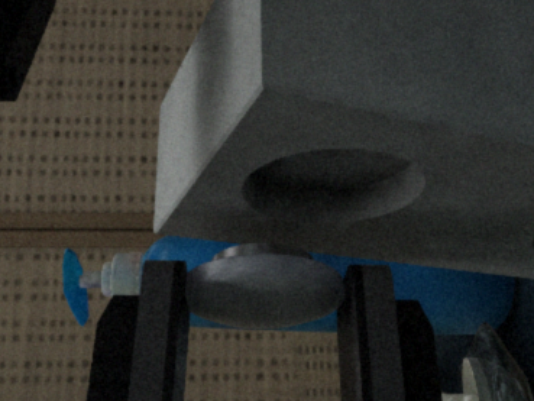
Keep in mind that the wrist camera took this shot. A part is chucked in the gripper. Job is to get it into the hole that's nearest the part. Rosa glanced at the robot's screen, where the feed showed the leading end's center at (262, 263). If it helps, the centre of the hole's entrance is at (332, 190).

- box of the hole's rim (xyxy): [242, 148, 424, 223]
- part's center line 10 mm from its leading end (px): (263, 314)
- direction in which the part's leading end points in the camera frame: [-0.02, -0.89, 0.46]
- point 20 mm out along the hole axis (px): (339, 307)

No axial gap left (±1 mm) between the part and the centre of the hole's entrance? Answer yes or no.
no
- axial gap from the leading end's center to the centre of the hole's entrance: 6.7 mm
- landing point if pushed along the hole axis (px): (262, 229)
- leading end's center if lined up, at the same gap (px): (334, 227)

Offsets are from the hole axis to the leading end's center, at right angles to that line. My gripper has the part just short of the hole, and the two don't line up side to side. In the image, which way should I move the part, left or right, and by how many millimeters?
Right, 12.8 mm

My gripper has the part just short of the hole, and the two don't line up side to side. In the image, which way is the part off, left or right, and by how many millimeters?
Left, 12.8 mm

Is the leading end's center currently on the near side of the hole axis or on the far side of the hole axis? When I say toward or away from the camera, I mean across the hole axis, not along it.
far side

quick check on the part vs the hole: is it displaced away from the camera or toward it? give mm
away from the camera, 17.5 mm

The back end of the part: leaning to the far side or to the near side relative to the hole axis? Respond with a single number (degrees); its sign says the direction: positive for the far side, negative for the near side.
-4

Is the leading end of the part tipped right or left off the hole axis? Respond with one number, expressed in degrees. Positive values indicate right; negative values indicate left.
0
